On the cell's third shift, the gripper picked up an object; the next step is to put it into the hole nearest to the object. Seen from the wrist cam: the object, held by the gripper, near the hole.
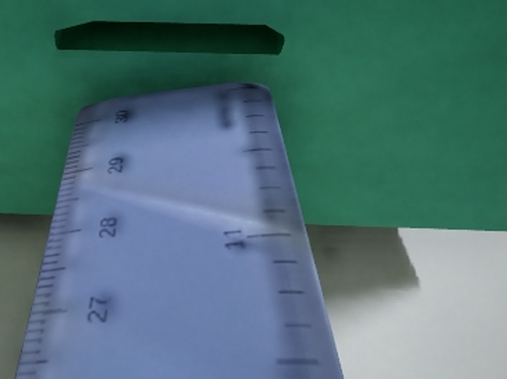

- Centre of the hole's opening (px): (168, 37)
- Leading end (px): (166, 92)
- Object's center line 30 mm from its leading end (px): (163, 258)
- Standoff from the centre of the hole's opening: 0.21 cm
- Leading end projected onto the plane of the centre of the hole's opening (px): (166, 84)
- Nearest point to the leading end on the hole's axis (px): (168, 46)
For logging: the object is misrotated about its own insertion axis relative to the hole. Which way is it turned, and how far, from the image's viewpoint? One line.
counterclockwise 14 degrees
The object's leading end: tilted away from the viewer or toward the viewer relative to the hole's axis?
Away
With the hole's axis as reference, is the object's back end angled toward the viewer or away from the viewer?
Toward
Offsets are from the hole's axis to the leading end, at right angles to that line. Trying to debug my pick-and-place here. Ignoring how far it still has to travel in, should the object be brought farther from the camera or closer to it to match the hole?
Closer
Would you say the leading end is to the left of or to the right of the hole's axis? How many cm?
Left, 0.06 cm
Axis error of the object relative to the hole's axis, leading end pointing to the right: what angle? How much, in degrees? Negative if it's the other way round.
1
